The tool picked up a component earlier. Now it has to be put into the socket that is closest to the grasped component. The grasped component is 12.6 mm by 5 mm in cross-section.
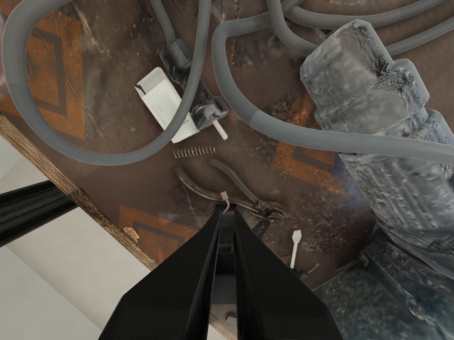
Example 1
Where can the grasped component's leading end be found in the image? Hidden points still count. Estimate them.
(226, 224)
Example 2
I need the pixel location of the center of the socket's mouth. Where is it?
(221, 248)
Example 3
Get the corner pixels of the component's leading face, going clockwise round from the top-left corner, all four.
(218, 223), (233, 221), (235, 226), (219, 227)
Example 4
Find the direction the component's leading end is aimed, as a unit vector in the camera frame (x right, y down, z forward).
[-0.01, 0.96, 0.28]
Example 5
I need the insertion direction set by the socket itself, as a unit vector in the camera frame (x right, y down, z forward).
[0.09, 0.95, 0.29]
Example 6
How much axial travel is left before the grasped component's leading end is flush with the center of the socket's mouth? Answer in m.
0.021 m
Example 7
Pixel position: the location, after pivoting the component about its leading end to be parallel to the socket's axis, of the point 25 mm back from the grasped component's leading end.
(223, 195)
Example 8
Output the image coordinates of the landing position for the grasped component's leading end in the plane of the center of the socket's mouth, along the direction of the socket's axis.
(229, 246)
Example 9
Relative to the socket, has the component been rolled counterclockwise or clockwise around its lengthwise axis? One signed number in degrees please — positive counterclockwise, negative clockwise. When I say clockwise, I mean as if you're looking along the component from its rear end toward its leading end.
+12
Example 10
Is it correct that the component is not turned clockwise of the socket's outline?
Yes
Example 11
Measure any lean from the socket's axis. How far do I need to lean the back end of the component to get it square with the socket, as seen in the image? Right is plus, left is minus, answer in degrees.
-6°
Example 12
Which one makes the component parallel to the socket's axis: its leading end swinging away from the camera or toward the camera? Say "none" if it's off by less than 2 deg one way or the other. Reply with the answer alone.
none
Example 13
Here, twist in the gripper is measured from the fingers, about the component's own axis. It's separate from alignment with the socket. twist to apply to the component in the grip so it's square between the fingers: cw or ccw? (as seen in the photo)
cw
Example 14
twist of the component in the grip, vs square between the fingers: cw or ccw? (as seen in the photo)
ccw
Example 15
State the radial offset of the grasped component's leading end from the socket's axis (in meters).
0.006 m
